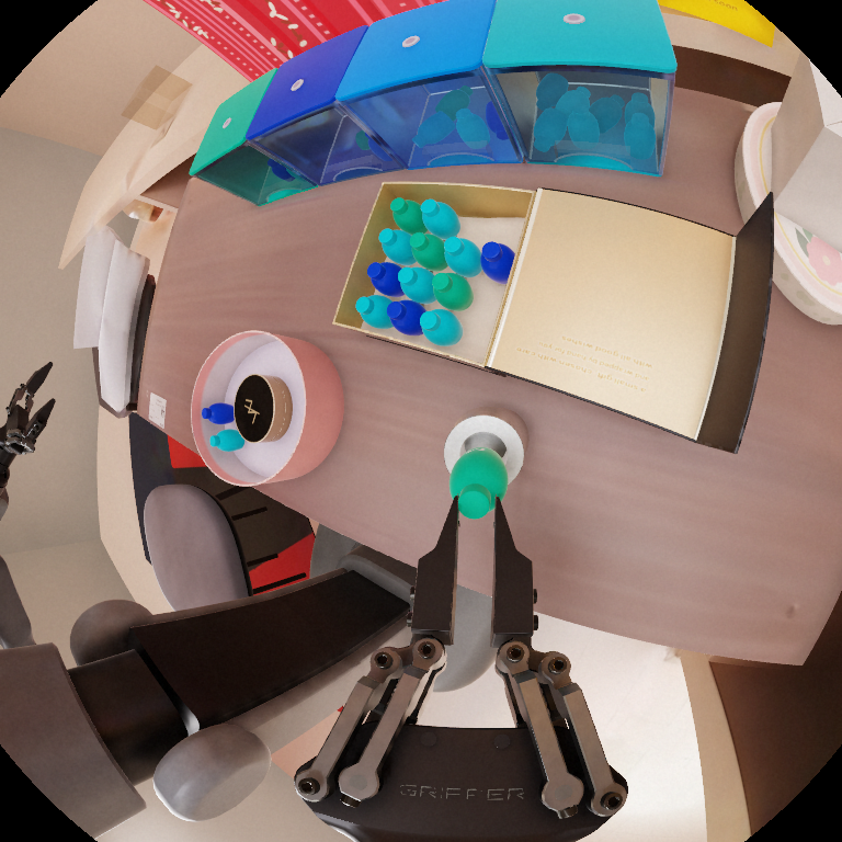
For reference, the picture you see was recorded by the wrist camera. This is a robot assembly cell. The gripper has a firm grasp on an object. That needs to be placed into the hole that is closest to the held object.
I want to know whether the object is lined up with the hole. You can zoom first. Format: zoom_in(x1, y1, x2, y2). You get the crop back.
zoom_in(400, 390, 550, 540)
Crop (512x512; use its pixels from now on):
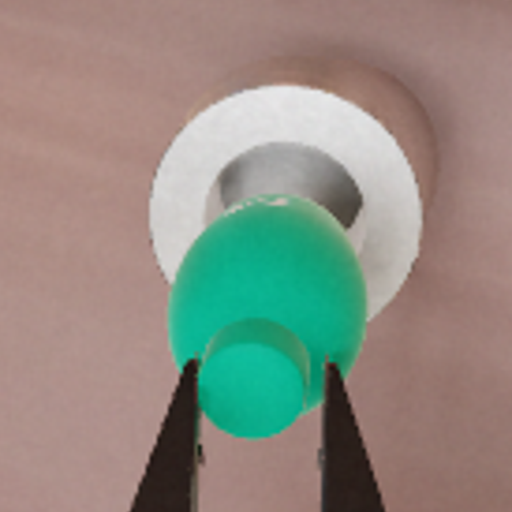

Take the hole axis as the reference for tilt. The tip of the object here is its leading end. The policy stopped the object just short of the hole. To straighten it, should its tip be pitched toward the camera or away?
Its tip should be pitched away from the camera.

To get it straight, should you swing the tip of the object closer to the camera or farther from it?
farther

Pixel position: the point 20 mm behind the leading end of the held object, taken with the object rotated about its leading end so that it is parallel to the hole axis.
(267, 315)

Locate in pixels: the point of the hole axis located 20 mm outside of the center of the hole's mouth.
(276, 258)

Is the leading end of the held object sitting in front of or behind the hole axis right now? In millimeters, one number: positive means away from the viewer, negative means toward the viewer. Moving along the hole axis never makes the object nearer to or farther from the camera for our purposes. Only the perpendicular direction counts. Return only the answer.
-5

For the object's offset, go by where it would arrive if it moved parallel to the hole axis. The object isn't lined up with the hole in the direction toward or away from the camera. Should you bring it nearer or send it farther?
Farther

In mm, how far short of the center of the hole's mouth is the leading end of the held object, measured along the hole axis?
37 mm

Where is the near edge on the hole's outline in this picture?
(300, 142)

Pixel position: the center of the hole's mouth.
(284, 221)

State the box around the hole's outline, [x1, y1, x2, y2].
[203, 141, 366, 298]

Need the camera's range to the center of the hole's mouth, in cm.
22.1 cm

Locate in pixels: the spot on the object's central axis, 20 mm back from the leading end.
(266, 321)

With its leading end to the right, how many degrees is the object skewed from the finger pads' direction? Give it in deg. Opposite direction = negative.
5

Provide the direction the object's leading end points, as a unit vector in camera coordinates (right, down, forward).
[0.23, -0.25, 0.94]

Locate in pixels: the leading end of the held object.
(277, 265)

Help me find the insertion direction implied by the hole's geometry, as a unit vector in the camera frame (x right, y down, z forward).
[0.22, -0.21, 0.95]

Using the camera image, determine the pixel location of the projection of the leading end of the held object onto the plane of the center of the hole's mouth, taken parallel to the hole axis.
(291, 195)
